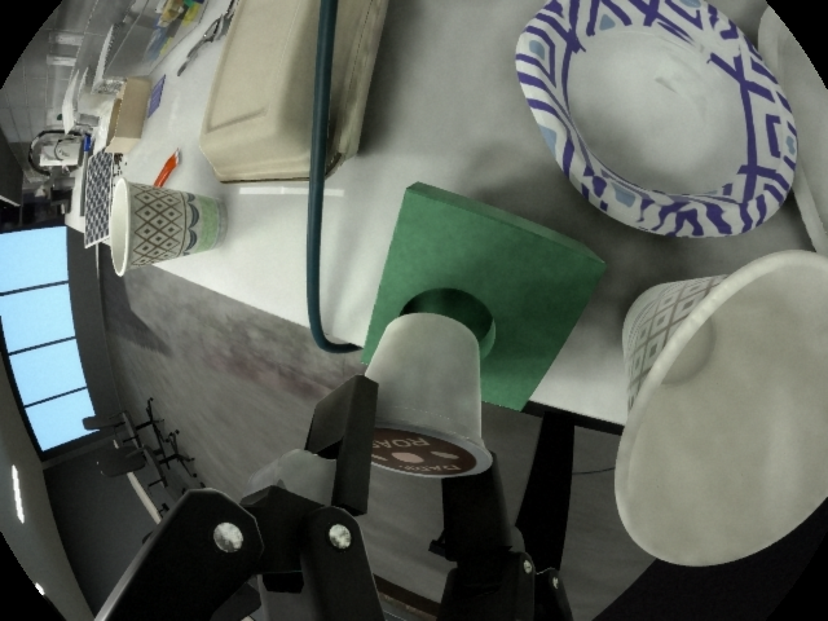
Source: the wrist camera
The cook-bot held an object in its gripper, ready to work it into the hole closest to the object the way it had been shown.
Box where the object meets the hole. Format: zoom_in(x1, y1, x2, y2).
zoom_in(300, 190, 630, 520)
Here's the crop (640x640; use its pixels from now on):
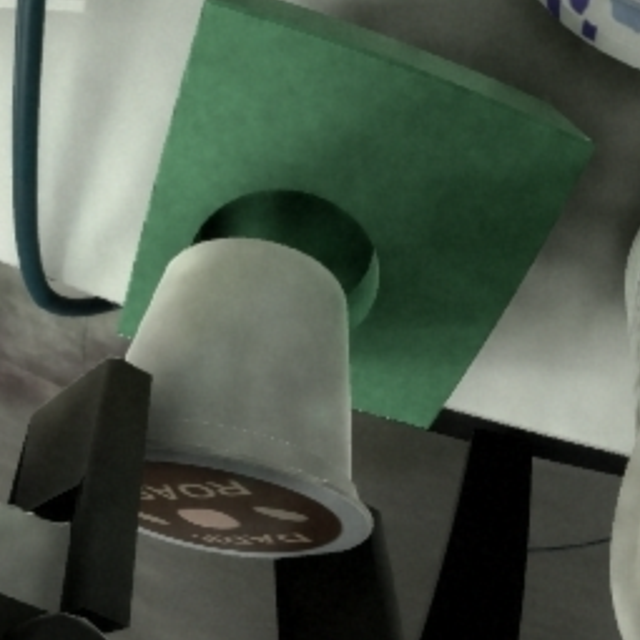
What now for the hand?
Tilt the object's rear end 19° toward the viewer, pivoting on its leading end. Move the object 5.2 mm to the right and 3.1 mm away from the viewer. Then push it straight in.
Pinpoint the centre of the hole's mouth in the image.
[282, 277]
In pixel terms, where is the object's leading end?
[253, 301]
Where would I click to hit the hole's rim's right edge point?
[377, 292]
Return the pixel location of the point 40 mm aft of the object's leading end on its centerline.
[215, 491]
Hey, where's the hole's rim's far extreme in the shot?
[269, 352]
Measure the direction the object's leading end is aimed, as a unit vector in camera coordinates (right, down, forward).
[0.18, -0.71, 0.68]
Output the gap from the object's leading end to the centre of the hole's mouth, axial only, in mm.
15.5 mm
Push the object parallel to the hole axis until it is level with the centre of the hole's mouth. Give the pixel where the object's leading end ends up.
[261, 262]
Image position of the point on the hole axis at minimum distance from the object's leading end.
[277, 318]
